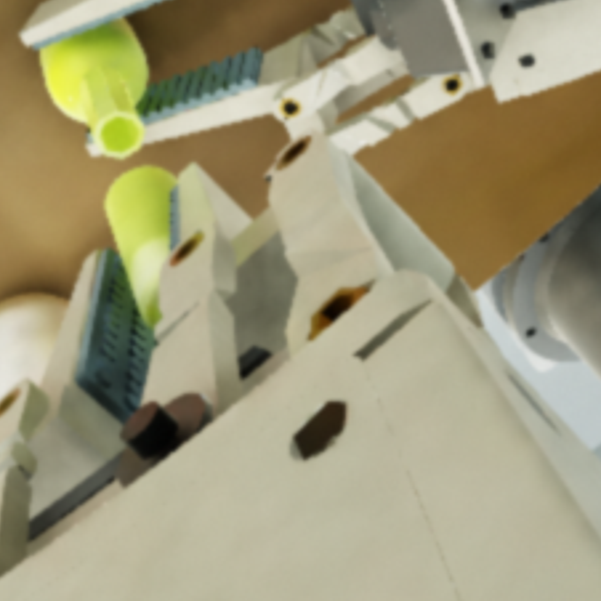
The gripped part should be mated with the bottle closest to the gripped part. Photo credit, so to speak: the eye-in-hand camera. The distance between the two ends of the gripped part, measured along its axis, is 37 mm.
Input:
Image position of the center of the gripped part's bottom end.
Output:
(143, 199)

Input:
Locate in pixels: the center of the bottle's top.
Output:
(119, 135)

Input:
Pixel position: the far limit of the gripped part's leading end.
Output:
(154, 228)

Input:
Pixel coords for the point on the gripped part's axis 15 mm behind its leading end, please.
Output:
(160, 237)

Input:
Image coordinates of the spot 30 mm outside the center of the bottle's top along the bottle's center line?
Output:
(141, 193)

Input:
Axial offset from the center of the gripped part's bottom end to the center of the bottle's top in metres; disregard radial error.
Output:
0.0333 m

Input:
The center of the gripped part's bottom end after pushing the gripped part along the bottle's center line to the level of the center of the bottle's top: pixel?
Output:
(119, 133)
